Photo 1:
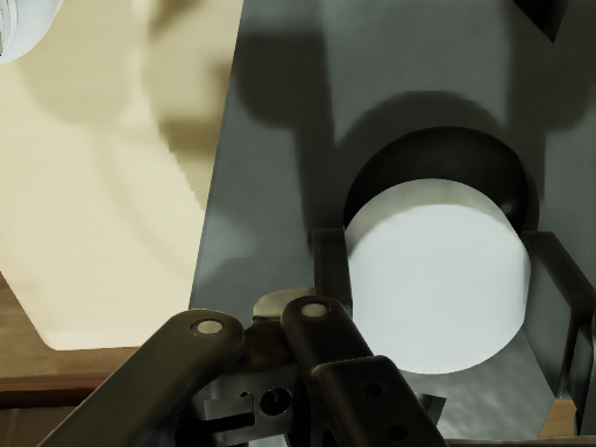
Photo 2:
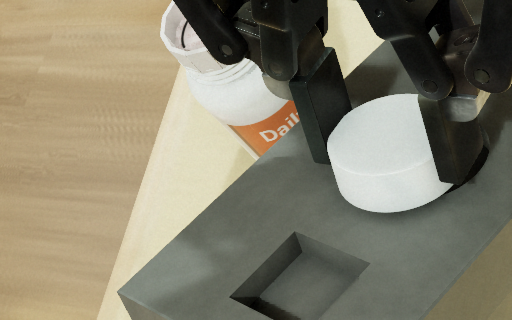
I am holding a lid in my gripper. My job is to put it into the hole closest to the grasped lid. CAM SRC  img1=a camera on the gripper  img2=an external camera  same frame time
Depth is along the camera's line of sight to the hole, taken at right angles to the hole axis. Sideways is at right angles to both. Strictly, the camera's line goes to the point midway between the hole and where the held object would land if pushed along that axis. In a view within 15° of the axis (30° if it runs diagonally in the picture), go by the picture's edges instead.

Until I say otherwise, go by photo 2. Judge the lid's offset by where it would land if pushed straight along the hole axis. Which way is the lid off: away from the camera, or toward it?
toward
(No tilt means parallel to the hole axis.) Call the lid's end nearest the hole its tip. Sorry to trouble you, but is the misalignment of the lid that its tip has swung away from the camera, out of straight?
No
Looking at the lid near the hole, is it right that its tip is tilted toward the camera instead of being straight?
Yes
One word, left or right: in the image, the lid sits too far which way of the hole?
left
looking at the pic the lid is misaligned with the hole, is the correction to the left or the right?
to the right
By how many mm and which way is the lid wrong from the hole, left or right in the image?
8.4 mm left
